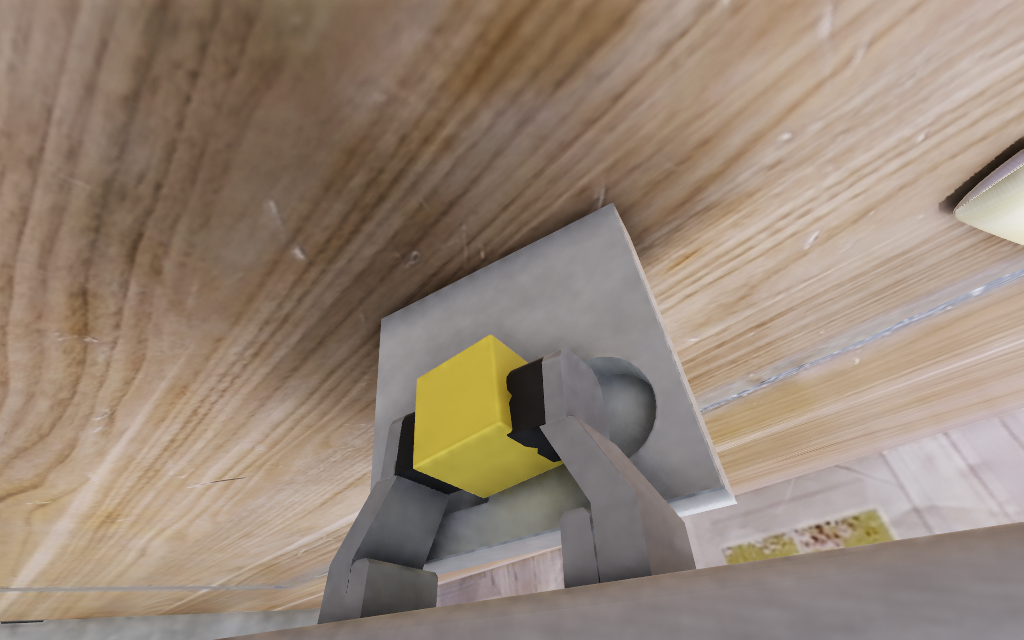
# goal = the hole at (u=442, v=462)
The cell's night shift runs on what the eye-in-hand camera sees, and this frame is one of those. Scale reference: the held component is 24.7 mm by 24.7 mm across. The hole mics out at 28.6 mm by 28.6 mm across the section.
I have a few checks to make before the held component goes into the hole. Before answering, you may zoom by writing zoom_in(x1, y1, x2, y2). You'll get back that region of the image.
zoom_in(340, 220, 760, 640)
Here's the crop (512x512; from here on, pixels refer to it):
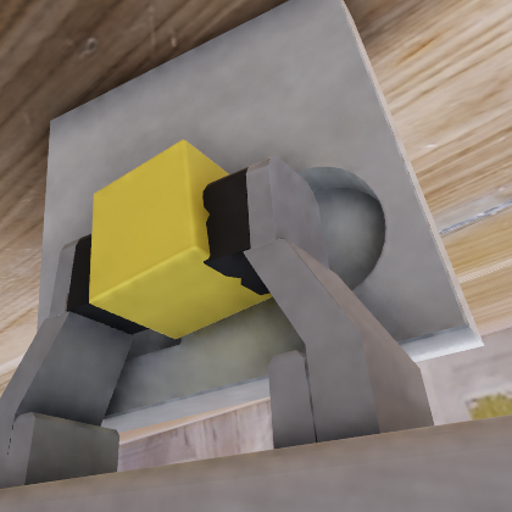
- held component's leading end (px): (216, 264)

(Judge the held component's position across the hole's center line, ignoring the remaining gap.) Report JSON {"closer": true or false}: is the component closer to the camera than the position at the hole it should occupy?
{"closer": true}

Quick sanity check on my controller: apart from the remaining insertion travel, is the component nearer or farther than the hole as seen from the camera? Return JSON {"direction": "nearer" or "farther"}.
{"direction": "nearer"}
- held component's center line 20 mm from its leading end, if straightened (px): (163, 233)
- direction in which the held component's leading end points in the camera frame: [0.60, 0.51, 0.62]
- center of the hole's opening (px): (124, 295)
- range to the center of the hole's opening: 13.6 cm

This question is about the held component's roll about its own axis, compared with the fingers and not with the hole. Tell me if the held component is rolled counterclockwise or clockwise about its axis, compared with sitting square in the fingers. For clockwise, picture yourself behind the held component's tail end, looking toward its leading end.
counterclockwise

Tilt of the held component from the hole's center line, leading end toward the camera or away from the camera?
toward

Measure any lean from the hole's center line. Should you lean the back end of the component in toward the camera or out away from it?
toward
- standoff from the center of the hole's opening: 2.6 mm
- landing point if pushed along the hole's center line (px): (222, 267)

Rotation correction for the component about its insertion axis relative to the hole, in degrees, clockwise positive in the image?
+4
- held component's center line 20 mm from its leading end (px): (153, 227)

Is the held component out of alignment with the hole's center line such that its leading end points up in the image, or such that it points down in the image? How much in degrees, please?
down, 1°
